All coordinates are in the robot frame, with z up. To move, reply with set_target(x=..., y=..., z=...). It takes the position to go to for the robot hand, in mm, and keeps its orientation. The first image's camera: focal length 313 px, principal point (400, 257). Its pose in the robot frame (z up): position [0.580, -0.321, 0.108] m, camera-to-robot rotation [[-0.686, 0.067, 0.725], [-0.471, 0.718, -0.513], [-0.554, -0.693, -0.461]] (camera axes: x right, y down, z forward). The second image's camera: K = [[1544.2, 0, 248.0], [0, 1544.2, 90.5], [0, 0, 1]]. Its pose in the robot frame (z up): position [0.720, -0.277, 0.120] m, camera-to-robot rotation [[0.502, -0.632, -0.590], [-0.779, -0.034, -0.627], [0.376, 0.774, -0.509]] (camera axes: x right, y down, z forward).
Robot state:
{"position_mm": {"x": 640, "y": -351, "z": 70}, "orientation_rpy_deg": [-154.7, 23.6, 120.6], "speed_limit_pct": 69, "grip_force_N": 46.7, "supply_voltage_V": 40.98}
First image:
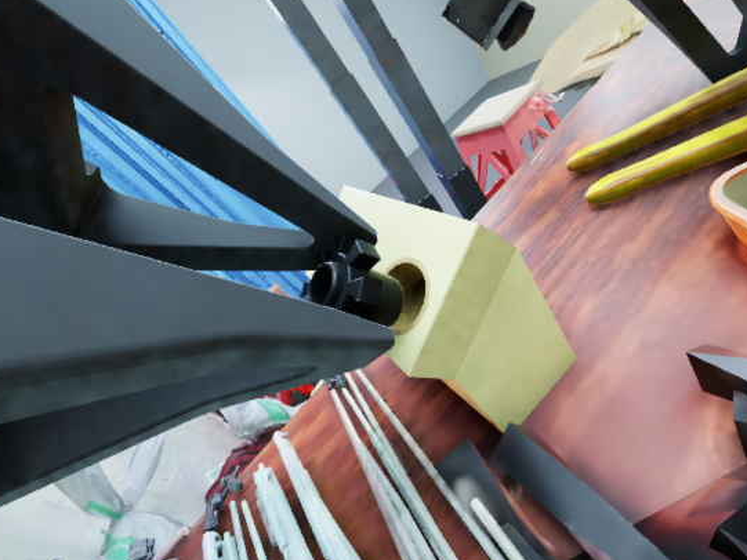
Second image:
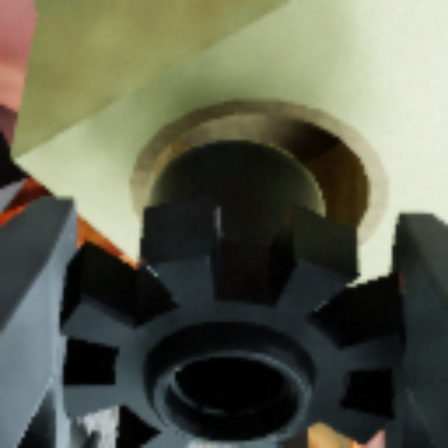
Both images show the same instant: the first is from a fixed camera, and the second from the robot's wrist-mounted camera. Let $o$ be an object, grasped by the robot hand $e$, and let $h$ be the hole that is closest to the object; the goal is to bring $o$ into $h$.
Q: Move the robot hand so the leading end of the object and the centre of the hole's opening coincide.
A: set_target(x=639, y=-355, z=69)
